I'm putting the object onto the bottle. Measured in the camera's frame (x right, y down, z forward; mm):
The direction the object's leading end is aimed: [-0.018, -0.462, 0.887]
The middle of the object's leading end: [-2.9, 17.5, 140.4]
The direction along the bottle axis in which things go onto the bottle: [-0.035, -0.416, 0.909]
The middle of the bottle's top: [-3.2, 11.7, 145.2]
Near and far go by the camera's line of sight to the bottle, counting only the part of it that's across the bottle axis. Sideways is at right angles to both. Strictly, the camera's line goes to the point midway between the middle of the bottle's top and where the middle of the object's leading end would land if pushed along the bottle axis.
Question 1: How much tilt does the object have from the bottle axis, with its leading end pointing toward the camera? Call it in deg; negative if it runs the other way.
3

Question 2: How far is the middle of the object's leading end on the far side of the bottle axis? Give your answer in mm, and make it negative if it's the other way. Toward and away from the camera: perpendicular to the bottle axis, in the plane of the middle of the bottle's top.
3.3

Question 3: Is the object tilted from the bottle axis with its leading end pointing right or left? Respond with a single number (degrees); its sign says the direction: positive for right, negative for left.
1

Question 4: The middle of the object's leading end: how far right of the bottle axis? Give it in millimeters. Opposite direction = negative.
0.1
